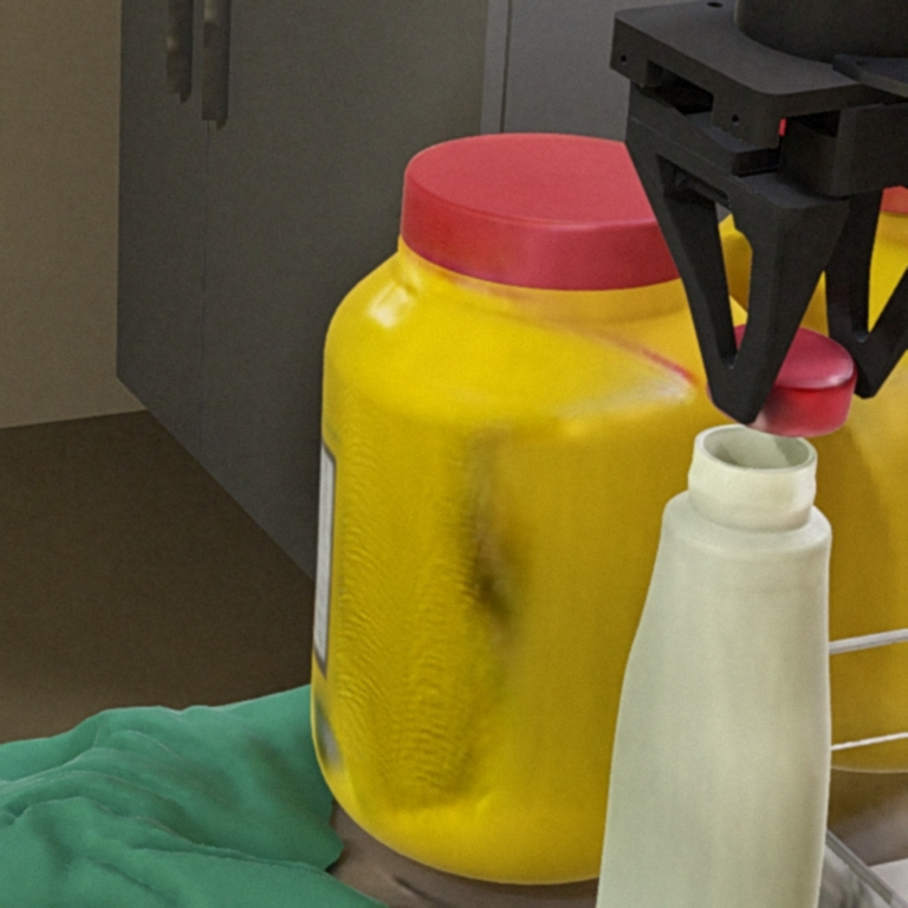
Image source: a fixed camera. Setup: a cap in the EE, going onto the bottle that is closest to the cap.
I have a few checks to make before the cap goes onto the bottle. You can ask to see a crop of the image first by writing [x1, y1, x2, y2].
[600, 320, 890, 610]
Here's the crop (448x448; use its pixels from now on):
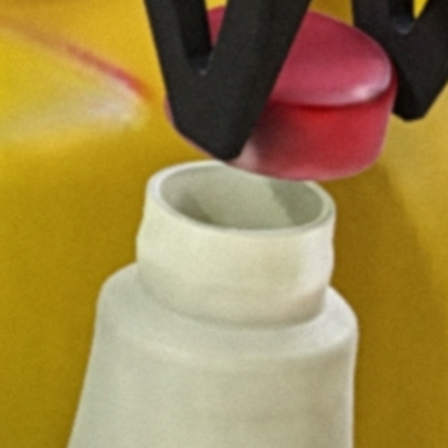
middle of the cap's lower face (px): (273, 122)
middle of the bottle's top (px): (241, 196)
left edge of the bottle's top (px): (146, 185)
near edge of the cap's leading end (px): (266, 177)
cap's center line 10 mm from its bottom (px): (284, 72)
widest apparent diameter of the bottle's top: 188 px
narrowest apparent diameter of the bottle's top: 72 px
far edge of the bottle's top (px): (245, 160)
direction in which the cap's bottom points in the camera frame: [-0.13, 0.85, 0.52]
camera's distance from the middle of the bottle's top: 74.0 cm
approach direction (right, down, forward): [-0.06, 0.92, 0.40]
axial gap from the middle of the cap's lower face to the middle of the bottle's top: 16.3 mm
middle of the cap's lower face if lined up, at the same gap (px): (251, 109)
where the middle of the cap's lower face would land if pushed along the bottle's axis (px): (263, 210)
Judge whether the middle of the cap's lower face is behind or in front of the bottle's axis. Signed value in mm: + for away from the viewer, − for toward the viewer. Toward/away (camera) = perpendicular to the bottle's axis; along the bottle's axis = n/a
-5.0
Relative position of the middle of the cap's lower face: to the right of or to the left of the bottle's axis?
right
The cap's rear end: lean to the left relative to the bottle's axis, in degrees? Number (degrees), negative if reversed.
-5
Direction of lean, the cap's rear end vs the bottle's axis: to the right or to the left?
right
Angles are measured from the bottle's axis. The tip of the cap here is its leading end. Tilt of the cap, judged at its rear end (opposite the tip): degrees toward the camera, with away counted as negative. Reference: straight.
7°
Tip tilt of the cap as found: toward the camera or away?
As found, the tip is tilted 7° away from the camera.
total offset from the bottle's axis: 6.5 mm
